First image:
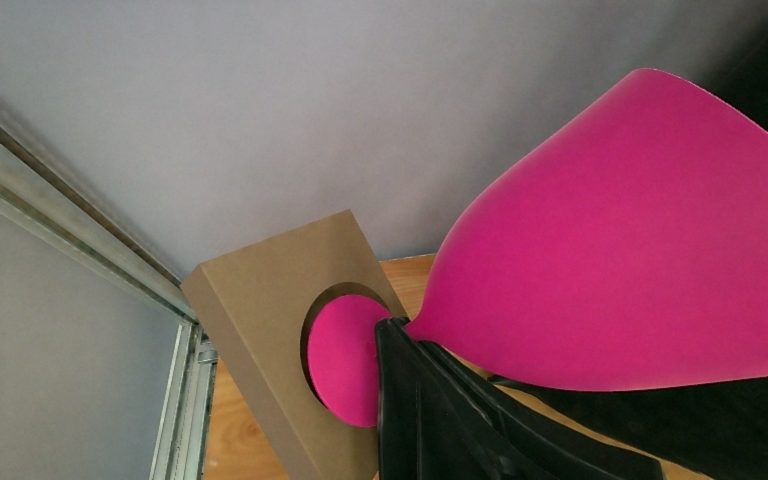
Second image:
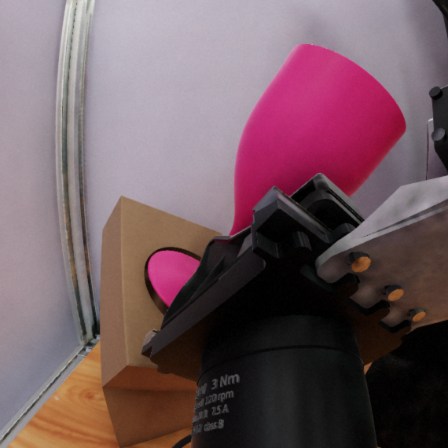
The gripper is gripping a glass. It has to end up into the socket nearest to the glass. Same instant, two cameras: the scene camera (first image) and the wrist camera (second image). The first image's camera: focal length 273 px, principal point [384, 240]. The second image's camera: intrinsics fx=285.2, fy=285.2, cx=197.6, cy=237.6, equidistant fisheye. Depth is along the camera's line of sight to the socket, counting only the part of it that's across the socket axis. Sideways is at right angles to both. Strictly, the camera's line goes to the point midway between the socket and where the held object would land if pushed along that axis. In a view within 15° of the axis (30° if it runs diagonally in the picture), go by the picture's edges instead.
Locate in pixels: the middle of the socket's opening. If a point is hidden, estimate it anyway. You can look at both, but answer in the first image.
[357, 342]

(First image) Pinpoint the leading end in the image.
[363, 353]

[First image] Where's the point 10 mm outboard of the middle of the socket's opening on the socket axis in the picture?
[367, 340]

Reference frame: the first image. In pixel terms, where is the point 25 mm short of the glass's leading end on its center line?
[389, 342]

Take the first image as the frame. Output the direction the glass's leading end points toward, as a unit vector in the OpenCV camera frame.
[-0.63, 0.50, 0.59]

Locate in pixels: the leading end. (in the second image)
[194, 289]

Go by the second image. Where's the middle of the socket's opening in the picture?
[193, 288]

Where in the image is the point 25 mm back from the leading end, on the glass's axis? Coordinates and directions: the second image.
[215, 264]

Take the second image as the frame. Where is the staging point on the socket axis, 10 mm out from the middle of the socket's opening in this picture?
[200, 280]

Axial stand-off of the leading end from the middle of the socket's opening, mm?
6.0 mm

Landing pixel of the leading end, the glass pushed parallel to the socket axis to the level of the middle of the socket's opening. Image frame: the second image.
[190, 293]

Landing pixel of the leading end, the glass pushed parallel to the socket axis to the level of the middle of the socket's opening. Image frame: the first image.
[357, 354]

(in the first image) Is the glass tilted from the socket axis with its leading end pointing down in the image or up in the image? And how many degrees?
9 deg down

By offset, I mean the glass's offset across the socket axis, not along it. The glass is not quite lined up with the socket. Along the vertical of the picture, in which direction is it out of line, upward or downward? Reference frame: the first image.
Downward

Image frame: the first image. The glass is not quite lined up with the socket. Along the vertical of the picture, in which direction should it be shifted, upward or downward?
Upward

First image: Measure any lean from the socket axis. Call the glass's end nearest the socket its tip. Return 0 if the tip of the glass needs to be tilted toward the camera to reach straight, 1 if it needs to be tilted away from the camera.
0

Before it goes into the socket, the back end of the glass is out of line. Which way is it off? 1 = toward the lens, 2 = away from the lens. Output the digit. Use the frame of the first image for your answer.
1
